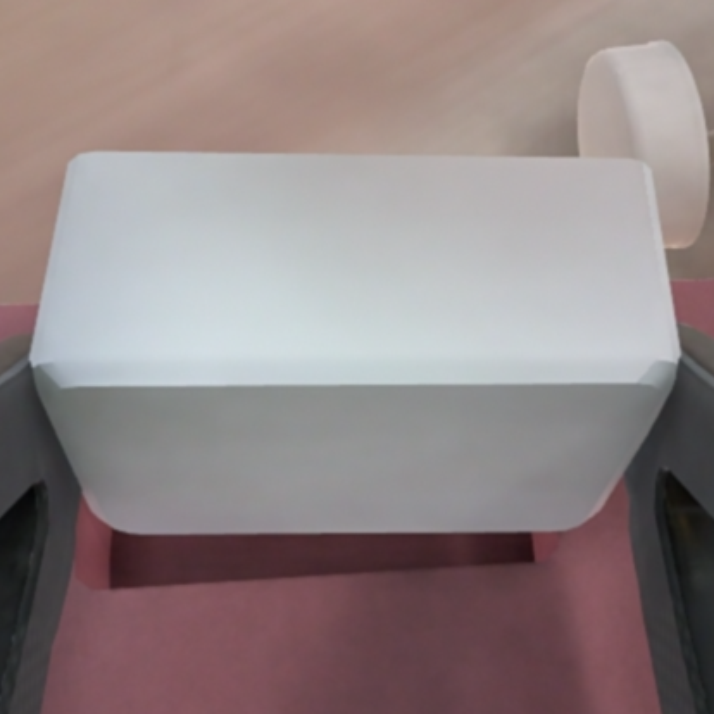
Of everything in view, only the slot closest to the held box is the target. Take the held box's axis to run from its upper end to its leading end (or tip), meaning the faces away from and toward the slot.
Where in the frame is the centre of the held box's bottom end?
(360, 437)
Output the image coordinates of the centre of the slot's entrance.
(318, 474)
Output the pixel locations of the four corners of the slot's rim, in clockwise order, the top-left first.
(87, 393), (536, 372), (561, 560), (66, 592)
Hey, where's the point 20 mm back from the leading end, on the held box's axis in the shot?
(356, 334)
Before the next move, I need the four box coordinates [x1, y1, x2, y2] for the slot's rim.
[66, 372, 561, 592]
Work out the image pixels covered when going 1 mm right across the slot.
9.0
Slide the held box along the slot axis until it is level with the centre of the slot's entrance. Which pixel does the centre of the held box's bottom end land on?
(361, 489)
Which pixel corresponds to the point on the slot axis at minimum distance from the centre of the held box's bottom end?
(312, 421)
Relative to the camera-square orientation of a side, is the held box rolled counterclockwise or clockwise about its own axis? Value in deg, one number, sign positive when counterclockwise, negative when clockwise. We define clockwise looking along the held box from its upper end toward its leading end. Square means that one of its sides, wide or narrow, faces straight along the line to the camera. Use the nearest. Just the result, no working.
-3
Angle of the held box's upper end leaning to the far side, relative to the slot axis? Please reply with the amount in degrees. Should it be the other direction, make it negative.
+1
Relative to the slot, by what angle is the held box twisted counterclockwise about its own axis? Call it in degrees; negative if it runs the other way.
-3
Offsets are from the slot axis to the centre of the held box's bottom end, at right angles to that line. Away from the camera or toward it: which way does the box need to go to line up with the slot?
away
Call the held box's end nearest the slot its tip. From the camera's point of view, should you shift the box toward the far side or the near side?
The far side
